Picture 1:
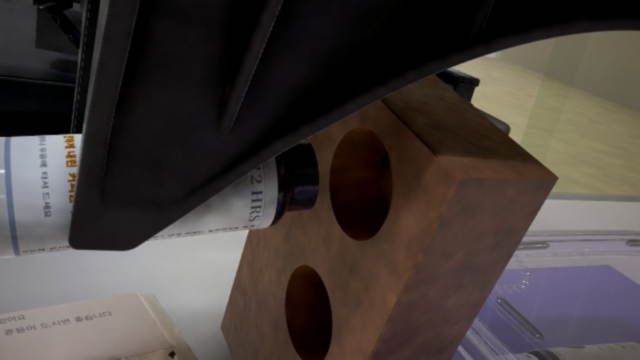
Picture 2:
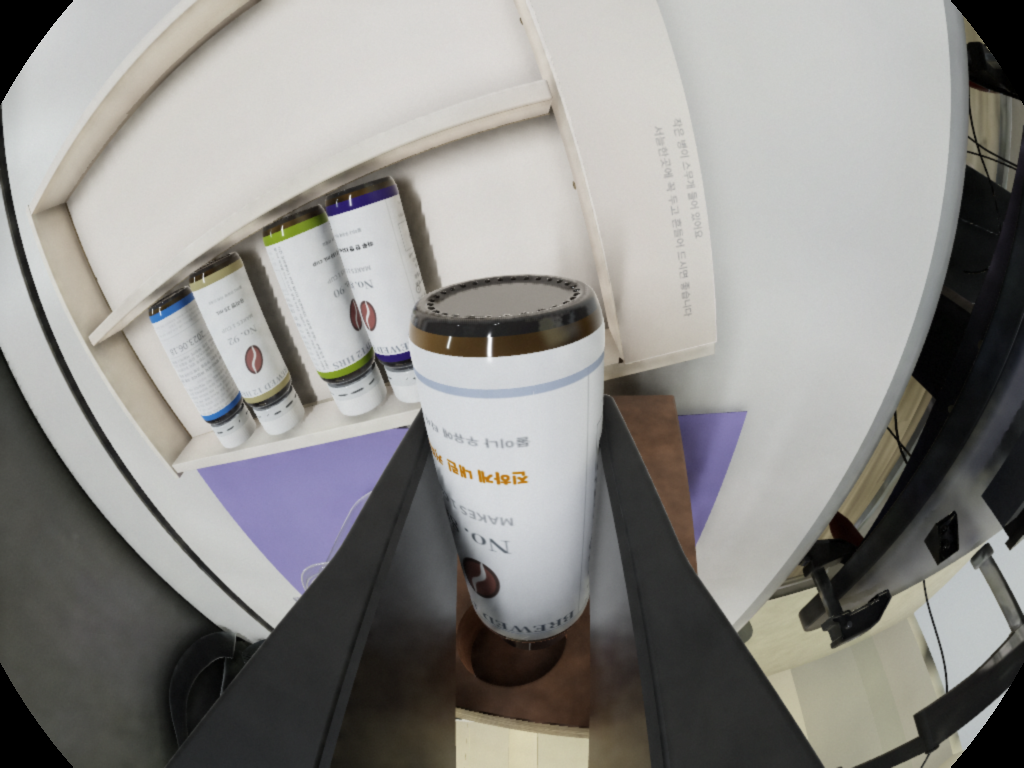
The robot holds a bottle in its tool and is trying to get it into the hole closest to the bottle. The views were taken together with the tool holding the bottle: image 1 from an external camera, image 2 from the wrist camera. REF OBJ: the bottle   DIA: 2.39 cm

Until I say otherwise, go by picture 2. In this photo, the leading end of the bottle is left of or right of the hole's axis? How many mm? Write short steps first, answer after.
Leading end at [532, 615], hole at [510, 635]
Gap along the axis ≈ 11.4 mm
Pushed straight in, it lands at [537, 632]
Its miss has a component of 26.4 px right
Scale that way ≈ 4.07 px/mm
Offset = 26.4 / 4.07 = 6.5 mm
Answer: 6.5 mm right
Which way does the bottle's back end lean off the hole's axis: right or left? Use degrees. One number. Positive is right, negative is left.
6
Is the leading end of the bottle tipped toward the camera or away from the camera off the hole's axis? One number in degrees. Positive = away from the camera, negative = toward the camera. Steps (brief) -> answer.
If it were straight, the bottle would be seen about 24° from end-on
It's seen about 30° from end-on
Its back end leans 30 - 24 = 6° away from the camera, so its leading end points toward the camera
Answer: -6
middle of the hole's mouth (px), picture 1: [358, 184]
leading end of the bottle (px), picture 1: [304, 173]
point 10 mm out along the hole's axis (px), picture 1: [322, 184]
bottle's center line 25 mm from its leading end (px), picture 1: [202, 181]
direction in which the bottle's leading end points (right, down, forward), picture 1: [0.91, -0.08, 0.40]
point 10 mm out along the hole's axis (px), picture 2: [503, 620]
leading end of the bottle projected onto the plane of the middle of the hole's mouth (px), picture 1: [344, 174]
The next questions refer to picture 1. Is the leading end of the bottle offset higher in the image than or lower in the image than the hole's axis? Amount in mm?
2.5 mm higher
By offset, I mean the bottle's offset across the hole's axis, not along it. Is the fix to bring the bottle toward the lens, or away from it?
Toward the lens, 6.3 mm.
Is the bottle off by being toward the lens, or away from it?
Away from the lens, 6.3 mm.
